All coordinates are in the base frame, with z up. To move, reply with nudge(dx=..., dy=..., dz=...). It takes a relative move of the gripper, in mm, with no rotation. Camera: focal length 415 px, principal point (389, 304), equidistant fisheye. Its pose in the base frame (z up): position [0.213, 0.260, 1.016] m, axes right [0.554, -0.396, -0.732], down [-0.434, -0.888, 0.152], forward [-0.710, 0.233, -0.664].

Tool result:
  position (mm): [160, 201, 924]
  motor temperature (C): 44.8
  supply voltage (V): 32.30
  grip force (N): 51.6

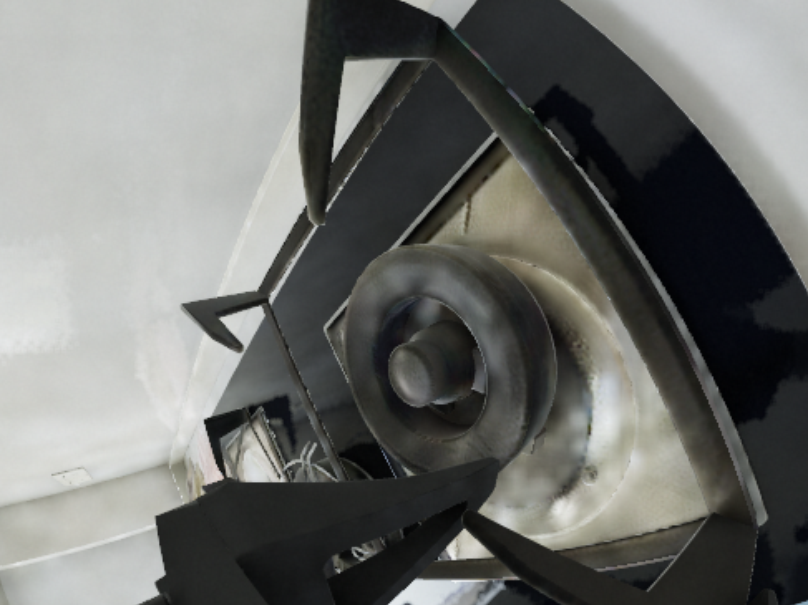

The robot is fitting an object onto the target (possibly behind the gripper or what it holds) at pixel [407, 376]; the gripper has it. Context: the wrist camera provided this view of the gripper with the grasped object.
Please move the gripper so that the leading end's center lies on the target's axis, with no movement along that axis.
nudge(dx=-11, dy=1, dz=0)
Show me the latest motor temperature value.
44.8 C
